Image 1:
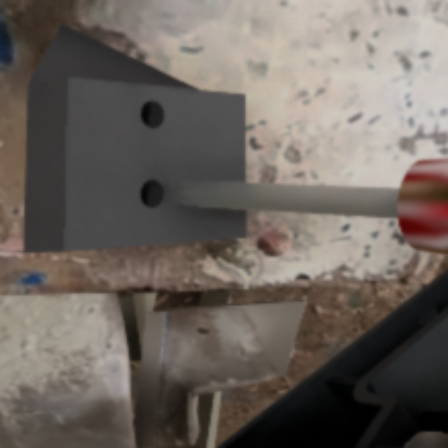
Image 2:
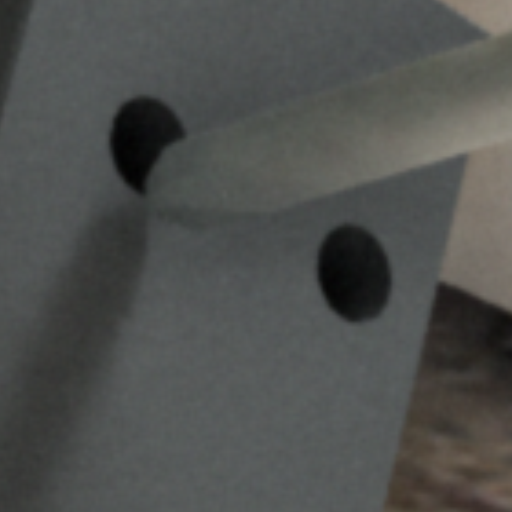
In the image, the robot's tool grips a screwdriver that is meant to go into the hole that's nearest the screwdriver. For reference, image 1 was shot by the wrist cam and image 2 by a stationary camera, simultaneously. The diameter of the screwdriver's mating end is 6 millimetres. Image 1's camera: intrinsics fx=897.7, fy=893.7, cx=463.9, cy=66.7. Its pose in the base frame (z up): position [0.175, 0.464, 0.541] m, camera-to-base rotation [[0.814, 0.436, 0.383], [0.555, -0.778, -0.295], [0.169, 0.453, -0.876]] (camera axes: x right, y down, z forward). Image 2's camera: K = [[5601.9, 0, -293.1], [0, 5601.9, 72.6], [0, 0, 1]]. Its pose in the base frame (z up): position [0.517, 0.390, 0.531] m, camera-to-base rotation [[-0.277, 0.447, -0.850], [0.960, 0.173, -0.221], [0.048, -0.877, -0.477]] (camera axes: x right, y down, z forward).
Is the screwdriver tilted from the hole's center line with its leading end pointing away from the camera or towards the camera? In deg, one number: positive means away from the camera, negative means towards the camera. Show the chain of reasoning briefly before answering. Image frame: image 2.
If it were straight, the screwdriver would be seen about 43° from end-on
It's seen about 39° from end-on
Its back end leans 43 - 39 = 4° towards the camera, so its leading end points away from the camera
Answer: 4
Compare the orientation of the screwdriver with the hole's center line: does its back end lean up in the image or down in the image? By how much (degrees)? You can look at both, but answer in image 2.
up, 2 deg
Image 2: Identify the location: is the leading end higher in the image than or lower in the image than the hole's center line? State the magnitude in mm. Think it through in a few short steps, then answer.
Leading end at (153, 198), hole at (149, 146)
Gap along the axis ≈ 1.5 mm
Pushed straight in, it lands at (137, 202)
Its miss has a component of 50.5 px down in the image
Scale that way ≈ 15.77 px/mm
Offset = 50.5 / 15.77 = 3.2 mm
Answer: lower, 3.2 mm
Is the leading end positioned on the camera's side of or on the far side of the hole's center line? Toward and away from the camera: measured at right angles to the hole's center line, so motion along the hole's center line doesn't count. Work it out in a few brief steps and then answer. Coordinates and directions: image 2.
Image 2: leading end at (153, 198), hole at (149, 146)
Image 1: leading end at (170, 192), hole at (152, 193)
Let g be the gap along the axis, d the offset away from image 2's camera, and s the offset downward in image 2
s ≈ 3.2 mm
In image 2 it looks -0.6 mm out along the axis: 0.68 g + 0.73 d = -0.6
In image 1 it looks 4.0 mm out along the axis: 0.61 g - 0.45 d + 0.65 s = 4.0
Solving: g = 1.5 mm, d = -2.2 mm
Answer: camera's side
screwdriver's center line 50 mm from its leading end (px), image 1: (330, 200)
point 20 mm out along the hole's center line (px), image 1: (210, 189)
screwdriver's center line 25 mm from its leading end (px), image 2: (406, 117)
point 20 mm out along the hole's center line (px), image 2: (366, 91)
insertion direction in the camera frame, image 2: [-0.60, 0.18, 0.78]
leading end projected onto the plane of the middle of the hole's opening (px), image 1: (166, 192)
